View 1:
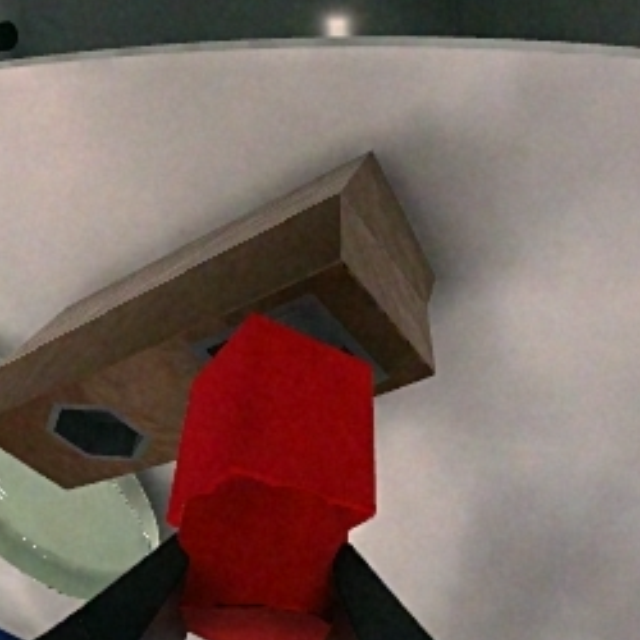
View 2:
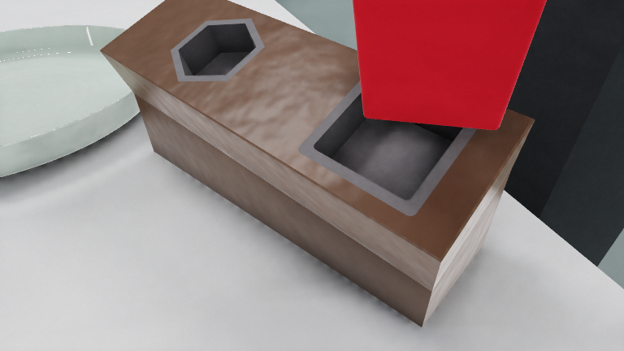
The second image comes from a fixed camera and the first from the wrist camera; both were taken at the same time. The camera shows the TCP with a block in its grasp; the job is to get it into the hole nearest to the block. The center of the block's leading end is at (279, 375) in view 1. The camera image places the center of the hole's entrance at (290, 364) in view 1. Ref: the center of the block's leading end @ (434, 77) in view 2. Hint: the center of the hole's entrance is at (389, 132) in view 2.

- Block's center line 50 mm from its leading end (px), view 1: (260, 586)
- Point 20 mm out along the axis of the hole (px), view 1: (285, 429)
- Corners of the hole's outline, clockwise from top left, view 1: (204, 349), (307, 305), (373, 376), (275, 411)
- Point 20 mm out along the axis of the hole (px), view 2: (388, 80)
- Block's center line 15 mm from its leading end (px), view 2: (441, 26)
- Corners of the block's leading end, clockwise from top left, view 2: (384, 34), (503, 38), (499, 131), (362, 118)
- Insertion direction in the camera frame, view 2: [0.18, 0.52, 0.83]
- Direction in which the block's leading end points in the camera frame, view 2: [0.18, 0.52, 0.83]
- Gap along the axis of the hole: 13.8 mm
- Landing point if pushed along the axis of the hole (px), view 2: (430, 113)
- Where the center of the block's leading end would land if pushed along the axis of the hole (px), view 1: (283, 330)
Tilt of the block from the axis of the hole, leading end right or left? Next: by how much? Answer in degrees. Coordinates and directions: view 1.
0 degrees
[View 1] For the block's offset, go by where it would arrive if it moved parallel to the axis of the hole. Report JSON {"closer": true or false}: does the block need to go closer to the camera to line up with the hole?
{"closer": false}
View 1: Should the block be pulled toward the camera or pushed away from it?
pushed
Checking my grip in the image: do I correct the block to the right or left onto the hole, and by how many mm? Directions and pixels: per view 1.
Right, 2.4 mm
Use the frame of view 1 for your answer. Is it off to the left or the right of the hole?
left
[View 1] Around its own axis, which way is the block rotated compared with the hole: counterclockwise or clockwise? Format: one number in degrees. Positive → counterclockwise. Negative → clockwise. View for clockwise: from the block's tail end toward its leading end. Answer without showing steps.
24
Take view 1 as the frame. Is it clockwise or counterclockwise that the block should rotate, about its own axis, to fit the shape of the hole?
Clockwise
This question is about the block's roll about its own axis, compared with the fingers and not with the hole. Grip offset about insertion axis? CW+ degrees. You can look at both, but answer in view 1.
+29°
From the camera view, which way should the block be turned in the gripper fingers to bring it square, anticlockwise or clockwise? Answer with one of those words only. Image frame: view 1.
anticlockwise
